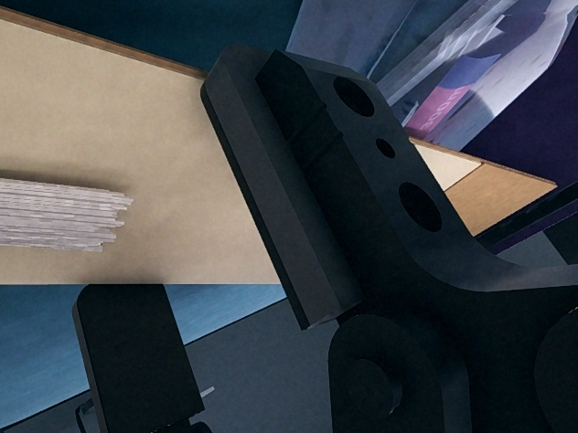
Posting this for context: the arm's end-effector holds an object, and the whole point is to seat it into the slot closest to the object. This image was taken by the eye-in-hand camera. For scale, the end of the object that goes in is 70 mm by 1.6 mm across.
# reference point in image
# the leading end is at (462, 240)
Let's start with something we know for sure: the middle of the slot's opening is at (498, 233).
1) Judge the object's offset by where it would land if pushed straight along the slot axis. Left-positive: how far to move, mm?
-9.7 mm
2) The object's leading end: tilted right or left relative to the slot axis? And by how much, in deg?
17° right
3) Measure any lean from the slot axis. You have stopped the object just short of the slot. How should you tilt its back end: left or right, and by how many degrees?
Right, 17°
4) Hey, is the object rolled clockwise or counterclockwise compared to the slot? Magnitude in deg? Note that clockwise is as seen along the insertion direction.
1° clockwise
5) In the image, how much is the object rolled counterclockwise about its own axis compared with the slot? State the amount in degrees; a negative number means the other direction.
-1
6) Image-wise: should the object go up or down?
Up
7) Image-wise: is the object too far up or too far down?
Too far down
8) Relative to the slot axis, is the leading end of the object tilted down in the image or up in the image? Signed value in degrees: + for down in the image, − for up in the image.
+8
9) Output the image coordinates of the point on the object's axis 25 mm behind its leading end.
(419, 235)
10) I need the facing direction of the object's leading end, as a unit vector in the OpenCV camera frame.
[0.79, 0.10, 0.61]
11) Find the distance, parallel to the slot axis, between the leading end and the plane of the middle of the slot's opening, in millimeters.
Unclear from nearly end-on: about 0 to 16 mm. A side view would help.
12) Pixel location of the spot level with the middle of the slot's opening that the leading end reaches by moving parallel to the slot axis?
(469, 238)
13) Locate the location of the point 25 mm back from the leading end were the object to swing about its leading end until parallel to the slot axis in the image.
(442, 249)
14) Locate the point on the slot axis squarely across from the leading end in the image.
(493, 236)
